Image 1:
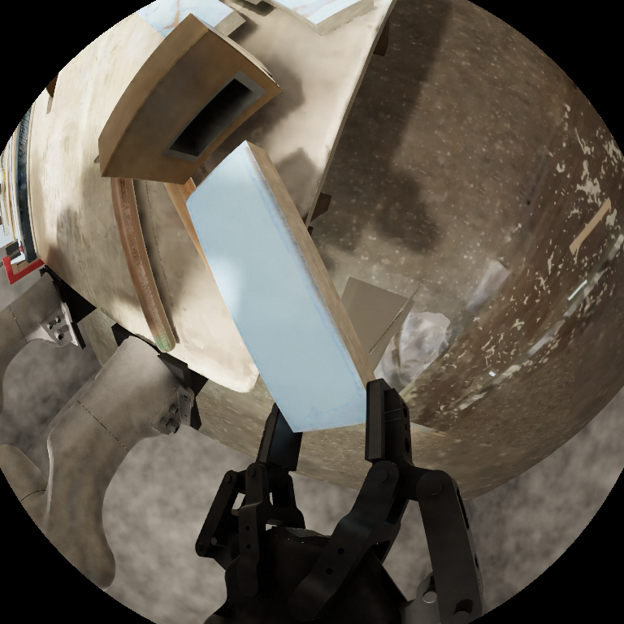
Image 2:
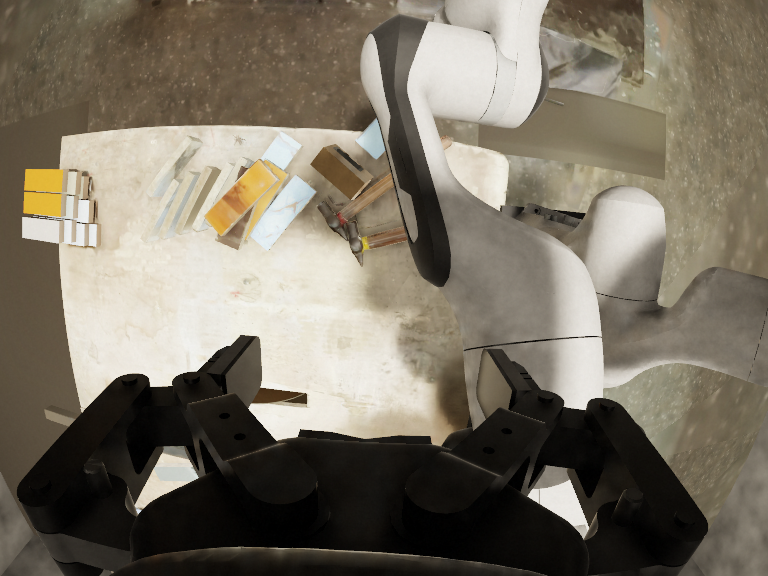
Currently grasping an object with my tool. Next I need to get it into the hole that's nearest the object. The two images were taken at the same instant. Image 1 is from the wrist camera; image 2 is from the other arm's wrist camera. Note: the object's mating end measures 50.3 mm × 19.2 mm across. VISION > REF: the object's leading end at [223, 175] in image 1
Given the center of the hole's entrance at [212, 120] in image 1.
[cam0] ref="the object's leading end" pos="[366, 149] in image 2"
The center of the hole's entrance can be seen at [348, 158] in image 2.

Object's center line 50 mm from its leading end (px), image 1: [257, 251]
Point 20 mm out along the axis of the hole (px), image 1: [223, 140]
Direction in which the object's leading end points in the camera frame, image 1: [-0.43, -0.90, -0.06]
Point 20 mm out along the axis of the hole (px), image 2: [355, 150]
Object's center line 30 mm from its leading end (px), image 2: [378, 137]
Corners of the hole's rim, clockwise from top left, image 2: [335, 149], [339, 148], [361, 167], [358, 169]
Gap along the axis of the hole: 32 mm
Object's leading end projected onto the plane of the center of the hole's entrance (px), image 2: [355, 163]
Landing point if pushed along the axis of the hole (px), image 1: [206, 140]
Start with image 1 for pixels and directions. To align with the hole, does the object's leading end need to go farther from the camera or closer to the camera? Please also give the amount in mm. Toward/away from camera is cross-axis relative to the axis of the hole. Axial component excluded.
Closer, 13 mm
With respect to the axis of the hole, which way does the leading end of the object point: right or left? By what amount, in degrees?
Right, 2.9 degrees
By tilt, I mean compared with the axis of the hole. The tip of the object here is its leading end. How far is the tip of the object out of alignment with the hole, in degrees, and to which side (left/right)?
2.9 degrees, right
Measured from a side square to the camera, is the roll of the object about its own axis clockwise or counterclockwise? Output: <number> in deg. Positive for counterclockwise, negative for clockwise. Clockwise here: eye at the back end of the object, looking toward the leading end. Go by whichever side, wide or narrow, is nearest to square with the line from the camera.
33.1
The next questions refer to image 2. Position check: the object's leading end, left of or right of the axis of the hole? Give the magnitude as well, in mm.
Right, 14 mm
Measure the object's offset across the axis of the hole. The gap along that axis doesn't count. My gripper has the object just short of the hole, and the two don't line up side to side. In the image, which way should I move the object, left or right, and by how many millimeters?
Left, 14 mm
